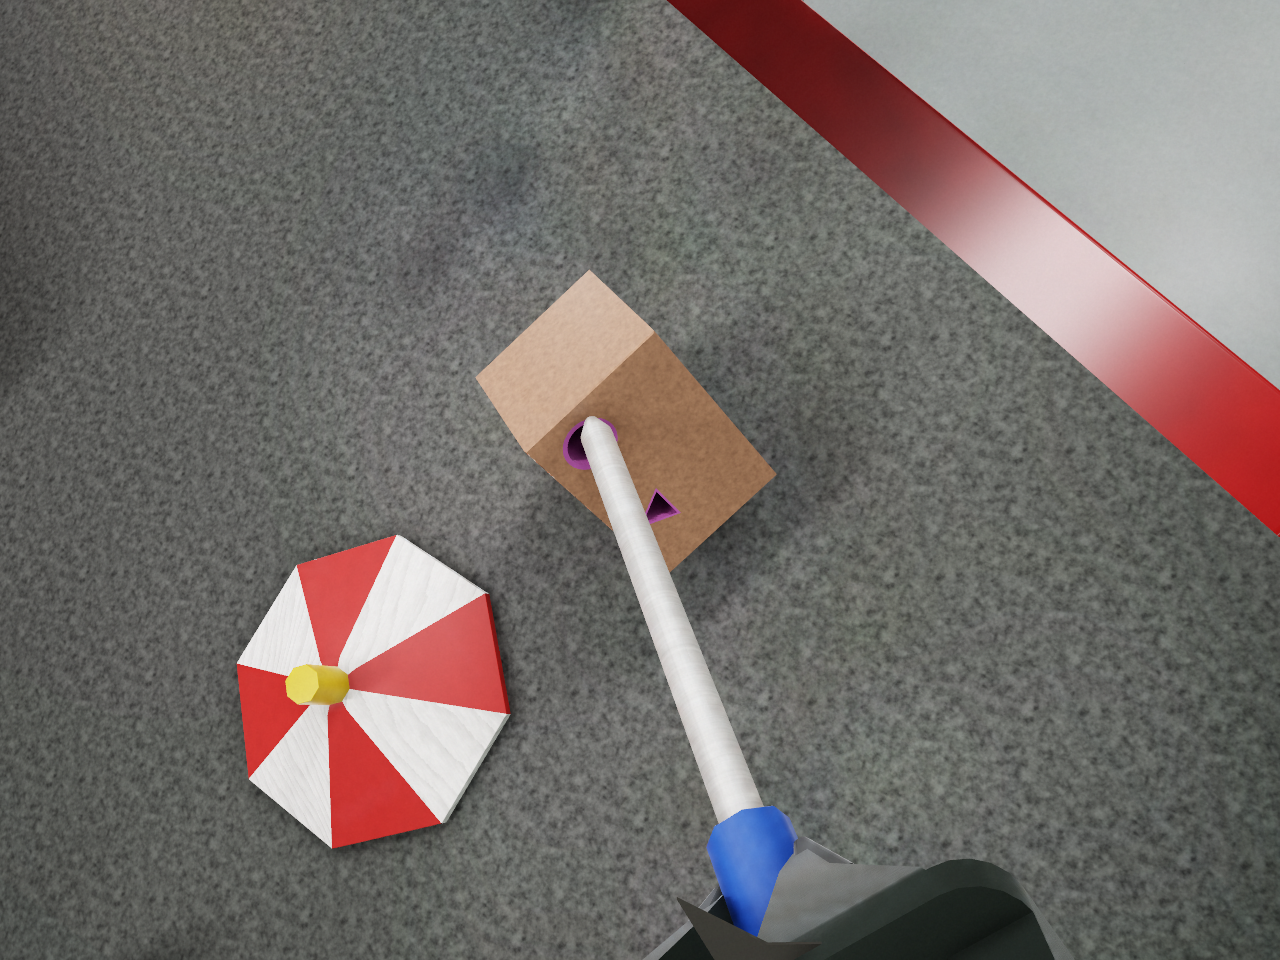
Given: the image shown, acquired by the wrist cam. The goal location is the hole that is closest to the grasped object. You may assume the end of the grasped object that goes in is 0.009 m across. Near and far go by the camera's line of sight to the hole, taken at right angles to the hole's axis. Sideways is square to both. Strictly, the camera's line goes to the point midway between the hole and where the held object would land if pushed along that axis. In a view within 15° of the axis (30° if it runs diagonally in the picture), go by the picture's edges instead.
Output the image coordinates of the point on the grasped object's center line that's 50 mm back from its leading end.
[635, 538]

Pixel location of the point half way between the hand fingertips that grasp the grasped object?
[771, 884]

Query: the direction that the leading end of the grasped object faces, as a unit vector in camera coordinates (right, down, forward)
[-0.25, -0.61, 0.75]

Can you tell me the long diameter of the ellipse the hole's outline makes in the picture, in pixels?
49 px

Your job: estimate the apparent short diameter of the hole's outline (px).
39 px

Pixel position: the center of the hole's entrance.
[590, 444]

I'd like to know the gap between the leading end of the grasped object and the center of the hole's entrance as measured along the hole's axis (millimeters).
2 mm

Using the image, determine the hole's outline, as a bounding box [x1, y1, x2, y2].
[567, 422, 613, 465]

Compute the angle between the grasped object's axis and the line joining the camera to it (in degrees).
38°

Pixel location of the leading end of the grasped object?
[591, 421]

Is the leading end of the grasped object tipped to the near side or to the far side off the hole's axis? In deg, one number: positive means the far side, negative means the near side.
-1

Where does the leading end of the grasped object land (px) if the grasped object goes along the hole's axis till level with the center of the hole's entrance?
[588, 418]

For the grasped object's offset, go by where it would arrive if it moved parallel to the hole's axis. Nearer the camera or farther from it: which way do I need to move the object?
Farther from it.

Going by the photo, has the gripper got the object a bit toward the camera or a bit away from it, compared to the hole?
A bit toward the camera, 8 mm.

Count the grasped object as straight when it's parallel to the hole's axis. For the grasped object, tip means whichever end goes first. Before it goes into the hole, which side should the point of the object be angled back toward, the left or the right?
It should be angled back toward the left.

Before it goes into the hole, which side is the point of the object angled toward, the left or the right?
It's angled toward the right.
